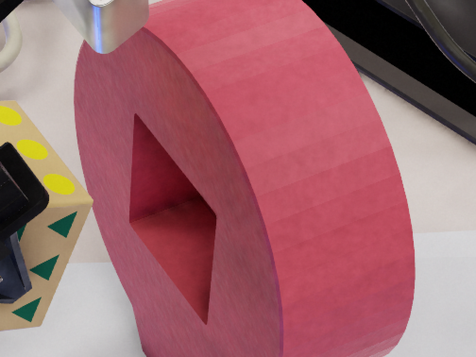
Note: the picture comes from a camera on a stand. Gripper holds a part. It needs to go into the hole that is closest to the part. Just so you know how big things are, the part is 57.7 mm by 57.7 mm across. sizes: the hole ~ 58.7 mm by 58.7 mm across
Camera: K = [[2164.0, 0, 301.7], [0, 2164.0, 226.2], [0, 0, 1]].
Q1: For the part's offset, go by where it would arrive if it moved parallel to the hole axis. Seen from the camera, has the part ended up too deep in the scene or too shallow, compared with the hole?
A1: Too shallow
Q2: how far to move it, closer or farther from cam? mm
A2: farther, 3.4 mm
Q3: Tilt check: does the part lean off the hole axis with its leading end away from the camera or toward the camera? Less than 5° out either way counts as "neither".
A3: Away
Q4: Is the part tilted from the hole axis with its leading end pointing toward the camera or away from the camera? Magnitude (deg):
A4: Away, 17°
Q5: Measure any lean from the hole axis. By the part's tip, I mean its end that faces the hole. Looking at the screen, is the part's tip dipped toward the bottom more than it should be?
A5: Yes
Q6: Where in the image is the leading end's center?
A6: (29, 213)
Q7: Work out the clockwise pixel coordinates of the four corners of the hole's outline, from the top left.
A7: (134, 110), (217, 215), (206, 327), (128, 223)
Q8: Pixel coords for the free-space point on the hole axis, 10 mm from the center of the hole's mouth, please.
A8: (146, 228)
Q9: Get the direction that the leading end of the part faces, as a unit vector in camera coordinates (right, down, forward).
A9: [0.75, -0.07, 0.66]
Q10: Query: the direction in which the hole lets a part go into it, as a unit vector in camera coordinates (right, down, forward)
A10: [0.84, -0.33, 0.42]
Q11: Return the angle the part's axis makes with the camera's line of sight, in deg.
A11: 56°
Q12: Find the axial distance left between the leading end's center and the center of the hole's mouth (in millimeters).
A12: 50.5 mm
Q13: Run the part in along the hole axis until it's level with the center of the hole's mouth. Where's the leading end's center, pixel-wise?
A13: (155, 167)
